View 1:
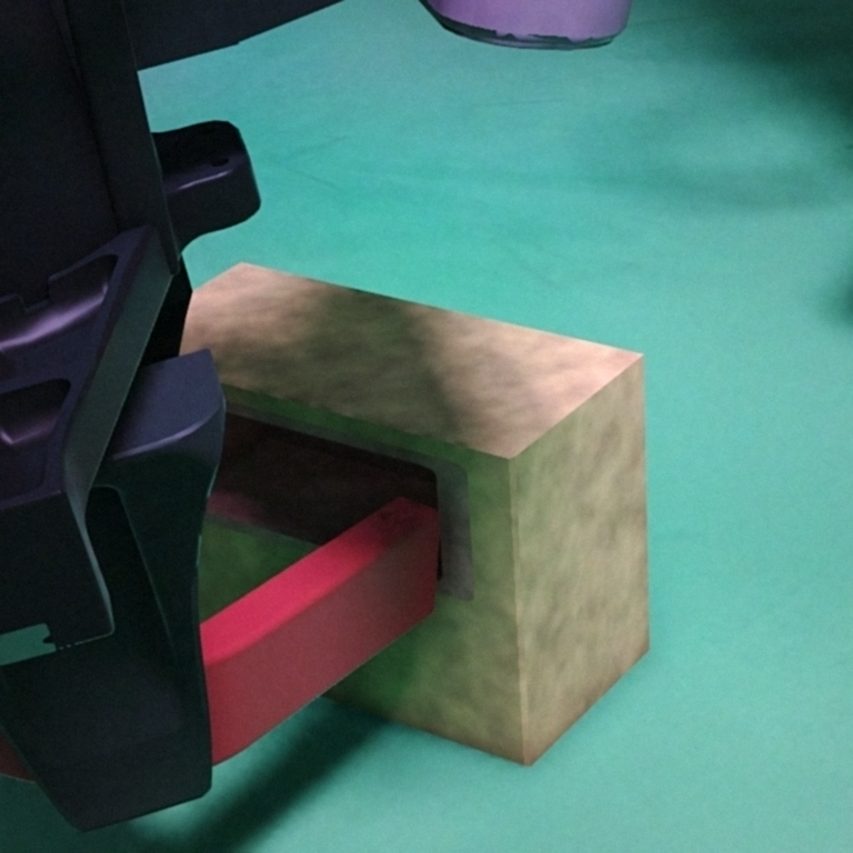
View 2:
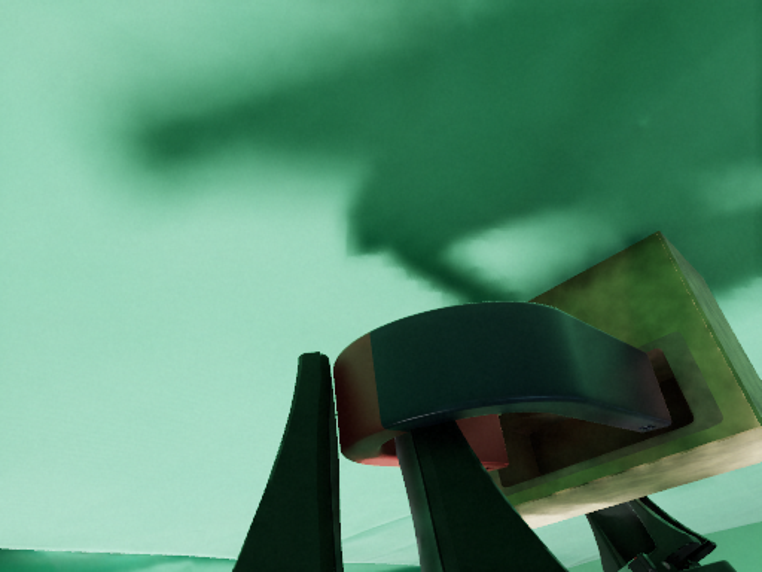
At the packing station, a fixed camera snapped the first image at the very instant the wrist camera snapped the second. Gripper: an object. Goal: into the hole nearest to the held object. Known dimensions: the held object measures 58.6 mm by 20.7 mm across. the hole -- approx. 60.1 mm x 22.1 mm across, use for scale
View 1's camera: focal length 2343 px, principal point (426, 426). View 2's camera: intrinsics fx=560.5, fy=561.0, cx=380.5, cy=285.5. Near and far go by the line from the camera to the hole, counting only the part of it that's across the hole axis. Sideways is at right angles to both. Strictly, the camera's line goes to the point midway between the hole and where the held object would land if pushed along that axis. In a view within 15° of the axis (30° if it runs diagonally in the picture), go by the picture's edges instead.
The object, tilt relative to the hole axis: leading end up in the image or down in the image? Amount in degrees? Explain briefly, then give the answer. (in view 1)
Leading end at (298, 508)
20 mm back along its center line: (226, 553)
If it were straight, that would be at (226, 561)
The difference has a component of 6.5 px up in the image
At about 6.0 px/mm, that's 6.5 / 6.0 = 1.1 mm
Its back end leans asin(1.1 / 20) = 3° that way, so its leading end points down in the image
Final answer: 3° down
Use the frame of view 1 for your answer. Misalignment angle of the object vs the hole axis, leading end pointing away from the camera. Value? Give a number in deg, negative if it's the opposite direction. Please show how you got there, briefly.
Leading end at (298, 508)
20 mm back along its center line: (226, 553)
If it were straight, that would be at (226, 561)
The difference has a component of 4.5 px closer to the camera
At about 3.88 px/mm, that's 4.5 / 3.88 = 1.2 mm
Its back end leans asin(1.2 / 20) = 3° that way, so its leading end points farther from the camera
Final answer: +3
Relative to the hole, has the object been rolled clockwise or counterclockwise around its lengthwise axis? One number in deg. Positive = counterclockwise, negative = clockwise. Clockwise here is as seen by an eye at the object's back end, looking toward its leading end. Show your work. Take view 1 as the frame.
Across its leading end, its midline runs from (295, 559) to (300, 456)
Matched to the hole, that would run from (300, 561) to (295, 455)
So it's rolled about 5° clockwise
Final answer: -5
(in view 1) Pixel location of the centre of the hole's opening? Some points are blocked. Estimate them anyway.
(296, 485)
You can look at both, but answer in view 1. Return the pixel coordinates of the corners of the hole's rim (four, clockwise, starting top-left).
(157, 393), (435, 468), (443, 582), (171, 500)
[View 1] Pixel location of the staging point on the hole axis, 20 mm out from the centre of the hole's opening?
(225, 536)
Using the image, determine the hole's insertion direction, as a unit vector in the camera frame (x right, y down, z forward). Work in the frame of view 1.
[0.56, -0.41, 0.72]
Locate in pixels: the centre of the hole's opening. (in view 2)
(577, 421)
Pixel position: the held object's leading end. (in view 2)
(561, 416)
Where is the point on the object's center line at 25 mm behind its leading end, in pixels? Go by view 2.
(517, 406)
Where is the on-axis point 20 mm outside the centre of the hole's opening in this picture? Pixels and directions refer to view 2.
(543, 409)
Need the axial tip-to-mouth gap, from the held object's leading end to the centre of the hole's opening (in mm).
3.5
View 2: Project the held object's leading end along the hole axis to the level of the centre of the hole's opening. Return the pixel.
(566, 418)
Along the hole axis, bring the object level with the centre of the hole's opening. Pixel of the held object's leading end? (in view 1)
(310, 499)
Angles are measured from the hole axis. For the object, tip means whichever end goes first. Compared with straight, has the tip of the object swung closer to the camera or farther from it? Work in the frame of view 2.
farther
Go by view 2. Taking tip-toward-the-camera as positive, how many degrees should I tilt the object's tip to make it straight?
3 degrees
